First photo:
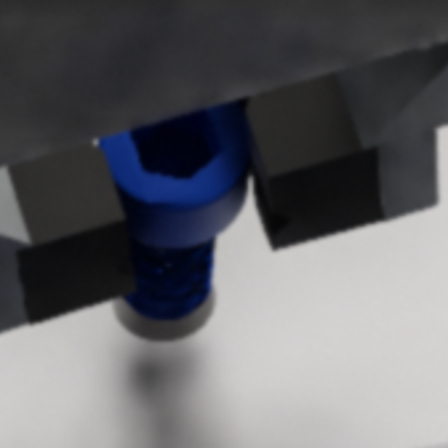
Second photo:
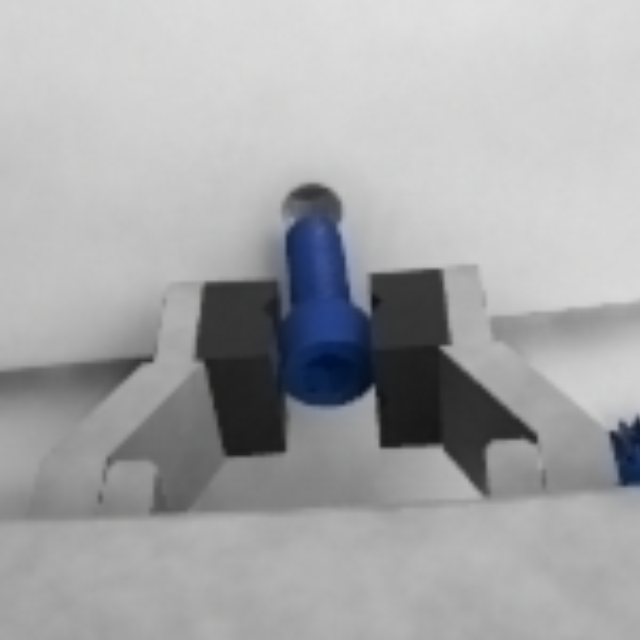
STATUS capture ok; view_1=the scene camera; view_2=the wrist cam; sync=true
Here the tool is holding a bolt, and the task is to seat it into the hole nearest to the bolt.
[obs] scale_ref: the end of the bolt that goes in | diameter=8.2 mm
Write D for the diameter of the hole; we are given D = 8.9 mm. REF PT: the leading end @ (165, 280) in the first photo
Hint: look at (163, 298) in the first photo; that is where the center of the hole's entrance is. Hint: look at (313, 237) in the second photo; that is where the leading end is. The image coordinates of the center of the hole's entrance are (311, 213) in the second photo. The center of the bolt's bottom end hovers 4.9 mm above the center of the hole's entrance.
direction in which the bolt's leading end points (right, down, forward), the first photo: [-0.05, 0.37, 0.93]
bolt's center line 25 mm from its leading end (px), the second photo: (328, 359)
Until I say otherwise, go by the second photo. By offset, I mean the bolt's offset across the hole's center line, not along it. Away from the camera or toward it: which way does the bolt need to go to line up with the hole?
toward
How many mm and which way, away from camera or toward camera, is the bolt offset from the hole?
1.6 mm away from the camera.
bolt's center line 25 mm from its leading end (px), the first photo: (174, 155)
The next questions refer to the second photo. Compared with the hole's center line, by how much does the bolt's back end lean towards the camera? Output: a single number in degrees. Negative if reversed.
-12
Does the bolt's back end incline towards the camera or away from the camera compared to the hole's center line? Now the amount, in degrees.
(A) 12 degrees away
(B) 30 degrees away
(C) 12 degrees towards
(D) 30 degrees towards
A
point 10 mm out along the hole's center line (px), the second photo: (315, 243)
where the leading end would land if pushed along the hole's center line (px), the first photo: (166, 313)
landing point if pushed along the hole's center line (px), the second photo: (311, 222)
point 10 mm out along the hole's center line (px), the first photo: (160, 231)
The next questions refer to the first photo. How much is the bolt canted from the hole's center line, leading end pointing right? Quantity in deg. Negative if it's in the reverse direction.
-3
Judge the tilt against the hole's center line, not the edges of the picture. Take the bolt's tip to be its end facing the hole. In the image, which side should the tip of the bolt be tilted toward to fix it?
Right
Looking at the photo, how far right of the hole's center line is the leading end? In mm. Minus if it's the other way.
0.2
